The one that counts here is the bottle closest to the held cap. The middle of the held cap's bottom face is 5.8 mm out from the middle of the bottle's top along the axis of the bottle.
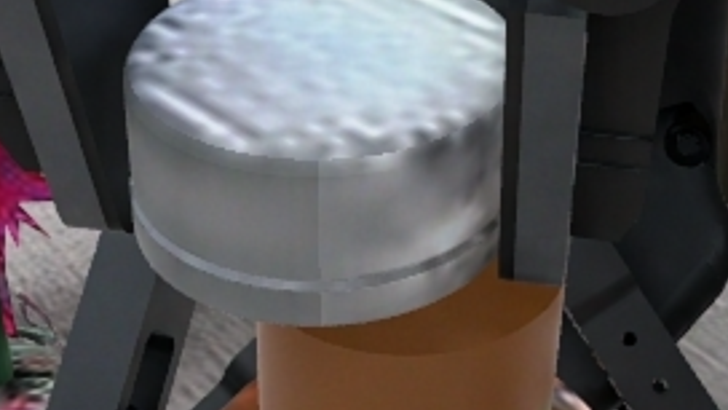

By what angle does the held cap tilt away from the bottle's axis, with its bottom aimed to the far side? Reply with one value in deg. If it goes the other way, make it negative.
4
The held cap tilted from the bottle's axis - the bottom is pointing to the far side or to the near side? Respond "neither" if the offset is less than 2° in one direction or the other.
Far side
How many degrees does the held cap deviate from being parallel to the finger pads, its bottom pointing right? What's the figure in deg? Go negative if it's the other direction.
0
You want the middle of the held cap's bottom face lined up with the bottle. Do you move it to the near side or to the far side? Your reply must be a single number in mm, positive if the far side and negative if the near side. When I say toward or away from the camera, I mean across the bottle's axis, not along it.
-2.6
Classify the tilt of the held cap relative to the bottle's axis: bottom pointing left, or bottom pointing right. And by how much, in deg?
0°
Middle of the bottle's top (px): [411, 256]
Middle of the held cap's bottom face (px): [329, 200]
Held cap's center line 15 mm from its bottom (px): [323, 81]
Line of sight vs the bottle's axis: 55°
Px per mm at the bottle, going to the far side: 5.2
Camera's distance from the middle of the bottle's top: 14.0 cm
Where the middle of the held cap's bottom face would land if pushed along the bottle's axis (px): [331, 245]
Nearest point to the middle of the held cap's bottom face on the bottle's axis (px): [411, 211]
